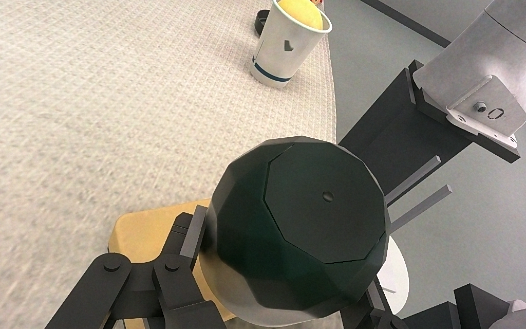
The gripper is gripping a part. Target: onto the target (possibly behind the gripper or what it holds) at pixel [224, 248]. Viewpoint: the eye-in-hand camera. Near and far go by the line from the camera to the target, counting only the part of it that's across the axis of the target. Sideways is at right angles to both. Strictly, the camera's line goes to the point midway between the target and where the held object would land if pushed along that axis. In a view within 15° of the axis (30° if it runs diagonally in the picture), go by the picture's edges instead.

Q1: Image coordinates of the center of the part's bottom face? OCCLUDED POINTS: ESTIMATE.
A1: [272, 245]

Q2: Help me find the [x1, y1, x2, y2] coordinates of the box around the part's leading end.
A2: [198, 179, 338, 327]

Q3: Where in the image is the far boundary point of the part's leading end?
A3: [310, 197]

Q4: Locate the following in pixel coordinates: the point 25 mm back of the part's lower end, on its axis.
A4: [287, 231]

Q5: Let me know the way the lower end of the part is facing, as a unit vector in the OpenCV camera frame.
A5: [-0.26, 0.47, 0.84]

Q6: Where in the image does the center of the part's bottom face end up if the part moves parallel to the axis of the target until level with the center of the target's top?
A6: [245, 272]

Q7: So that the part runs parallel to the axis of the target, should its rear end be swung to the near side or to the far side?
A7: far side

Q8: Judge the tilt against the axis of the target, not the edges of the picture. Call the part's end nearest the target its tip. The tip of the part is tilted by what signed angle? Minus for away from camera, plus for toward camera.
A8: -14.6°

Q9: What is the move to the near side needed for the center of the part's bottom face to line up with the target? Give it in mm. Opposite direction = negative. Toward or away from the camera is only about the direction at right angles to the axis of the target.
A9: -1.9

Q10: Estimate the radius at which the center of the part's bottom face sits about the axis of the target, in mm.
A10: 19.2 mm
